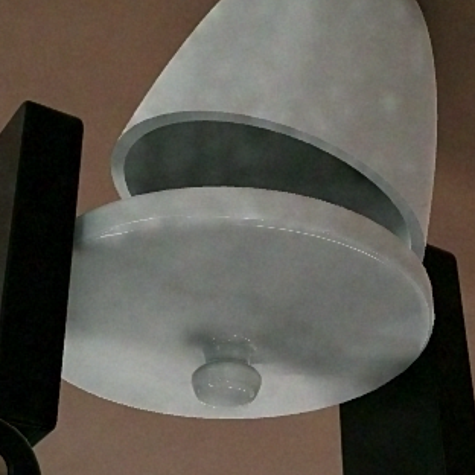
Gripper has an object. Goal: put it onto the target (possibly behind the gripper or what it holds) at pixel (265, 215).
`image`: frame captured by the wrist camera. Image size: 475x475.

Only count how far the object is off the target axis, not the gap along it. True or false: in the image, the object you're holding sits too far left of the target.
True
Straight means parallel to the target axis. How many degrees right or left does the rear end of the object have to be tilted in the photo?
16° left.
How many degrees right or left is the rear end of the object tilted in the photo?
16° right.
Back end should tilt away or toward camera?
away
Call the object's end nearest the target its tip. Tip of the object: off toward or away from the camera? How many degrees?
Away, 6°
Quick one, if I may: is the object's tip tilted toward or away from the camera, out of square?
Away
